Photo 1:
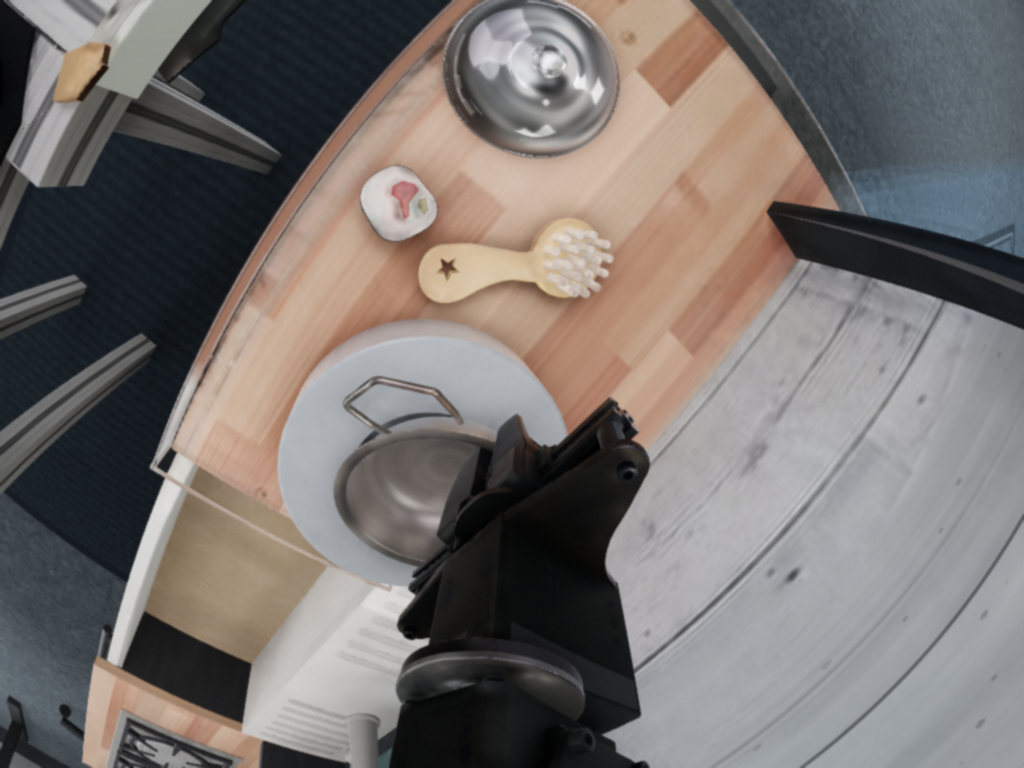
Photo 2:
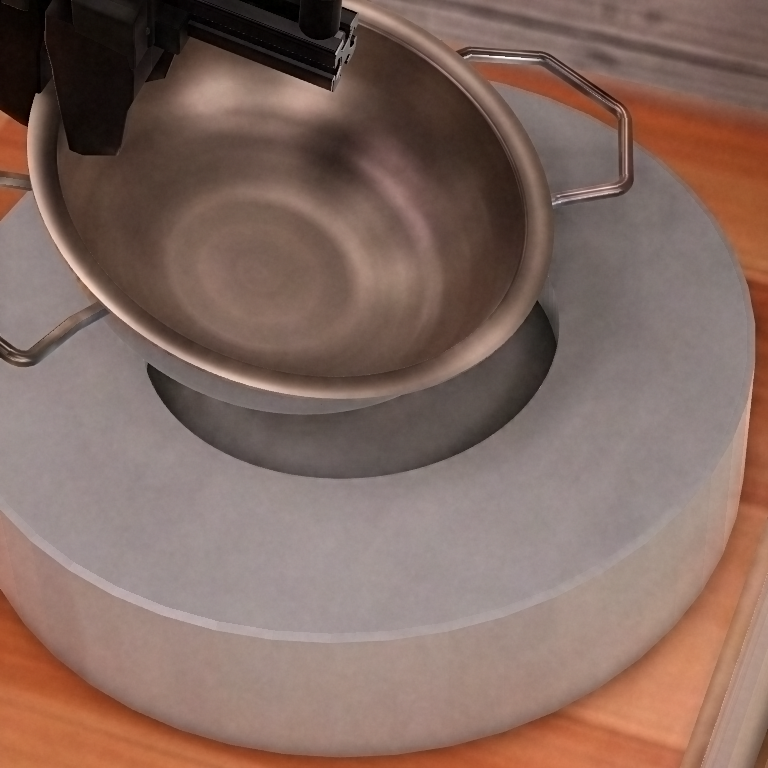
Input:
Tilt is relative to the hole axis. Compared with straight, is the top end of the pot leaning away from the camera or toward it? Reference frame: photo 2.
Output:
Toward
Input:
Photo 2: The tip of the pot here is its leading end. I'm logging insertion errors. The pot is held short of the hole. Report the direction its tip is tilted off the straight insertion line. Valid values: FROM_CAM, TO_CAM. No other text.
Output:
FROM_CAM
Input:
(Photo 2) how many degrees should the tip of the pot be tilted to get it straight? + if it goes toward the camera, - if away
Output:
+9°
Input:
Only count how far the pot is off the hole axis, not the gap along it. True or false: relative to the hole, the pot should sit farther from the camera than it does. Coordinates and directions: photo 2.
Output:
False
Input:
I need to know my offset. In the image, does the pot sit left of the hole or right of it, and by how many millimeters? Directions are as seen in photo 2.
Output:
Left of it, 15.9 mm
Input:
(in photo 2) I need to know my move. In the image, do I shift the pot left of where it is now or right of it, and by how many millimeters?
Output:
Right of it, 15.9 mm
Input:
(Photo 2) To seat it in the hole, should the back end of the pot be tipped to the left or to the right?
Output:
left
